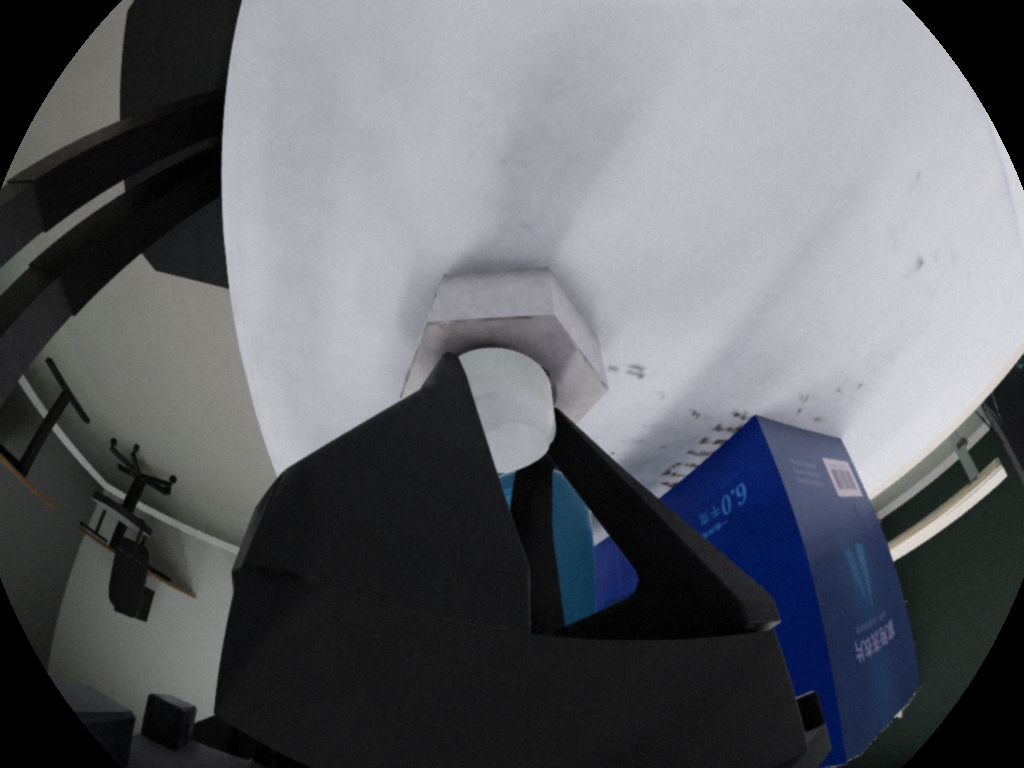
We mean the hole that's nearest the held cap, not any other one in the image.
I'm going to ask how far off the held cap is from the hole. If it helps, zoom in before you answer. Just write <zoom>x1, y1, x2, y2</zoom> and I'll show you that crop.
<zoom>400, 310, 600, 510</zoom>
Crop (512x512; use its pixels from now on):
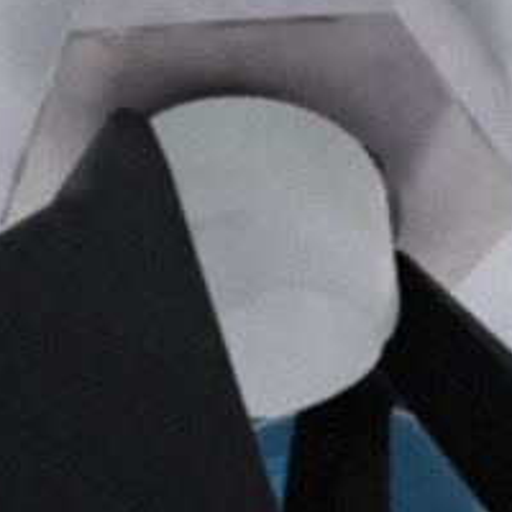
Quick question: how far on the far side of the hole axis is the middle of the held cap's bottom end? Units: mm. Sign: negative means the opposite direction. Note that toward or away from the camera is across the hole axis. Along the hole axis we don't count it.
-5.7
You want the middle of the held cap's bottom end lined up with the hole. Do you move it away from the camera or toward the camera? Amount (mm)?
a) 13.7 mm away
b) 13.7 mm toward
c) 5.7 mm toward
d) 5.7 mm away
d
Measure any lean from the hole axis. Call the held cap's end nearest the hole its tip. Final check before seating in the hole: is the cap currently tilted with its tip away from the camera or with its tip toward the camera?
It is tilted with its tip 5° away from the camera.
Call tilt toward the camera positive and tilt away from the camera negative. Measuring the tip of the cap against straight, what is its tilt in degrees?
-5°
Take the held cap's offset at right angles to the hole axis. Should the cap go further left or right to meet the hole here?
right
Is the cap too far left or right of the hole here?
left
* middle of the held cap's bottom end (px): [241, 215]
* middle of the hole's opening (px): [258, 218]
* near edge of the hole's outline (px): [267, 110]
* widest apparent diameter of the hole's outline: 286 px
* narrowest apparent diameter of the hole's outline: 194 px
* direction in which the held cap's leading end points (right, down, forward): [0.01, -0.65, 0.76]
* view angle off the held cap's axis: 42°
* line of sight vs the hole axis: 48°
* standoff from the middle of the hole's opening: 4.8 mm
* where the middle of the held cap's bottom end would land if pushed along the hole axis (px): [244, 183]
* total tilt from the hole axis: 5°
